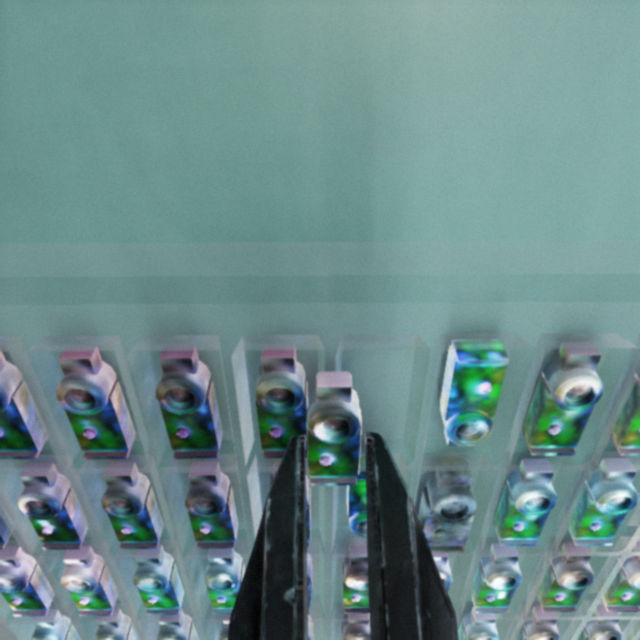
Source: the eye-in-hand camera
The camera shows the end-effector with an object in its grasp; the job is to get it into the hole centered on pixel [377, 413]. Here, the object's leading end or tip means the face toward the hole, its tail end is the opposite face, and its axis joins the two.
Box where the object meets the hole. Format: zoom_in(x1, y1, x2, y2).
zoom_in(140, 230, 470, 560)
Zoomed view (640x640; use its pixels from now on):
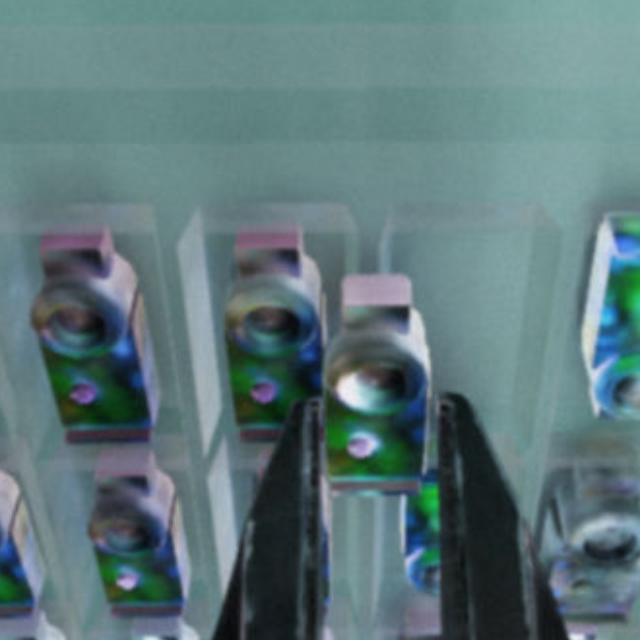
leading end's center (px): (375, 365)
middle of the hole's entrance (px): (461, 355)
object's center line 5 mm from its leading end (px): (376, 395)
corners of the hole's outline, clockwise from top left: (379, 232), (564, 231), (529, 457), (375, 458)
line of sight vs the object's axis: 48.7 degrees
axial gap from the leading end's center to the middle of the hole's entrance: 2 mm
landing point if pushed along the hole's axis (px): (374, 356)

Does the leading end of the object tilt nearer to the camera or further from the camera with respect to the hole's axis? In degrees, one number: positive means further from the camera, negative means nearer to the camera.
-2.3

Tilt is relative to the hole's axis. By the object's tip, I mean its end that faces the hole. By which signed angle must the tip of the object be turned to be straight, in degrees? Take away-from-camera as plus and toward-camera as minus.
+2.3°

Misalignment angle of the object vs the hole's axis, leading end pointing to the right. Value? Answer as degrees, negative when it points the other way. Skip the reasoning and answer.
0.2
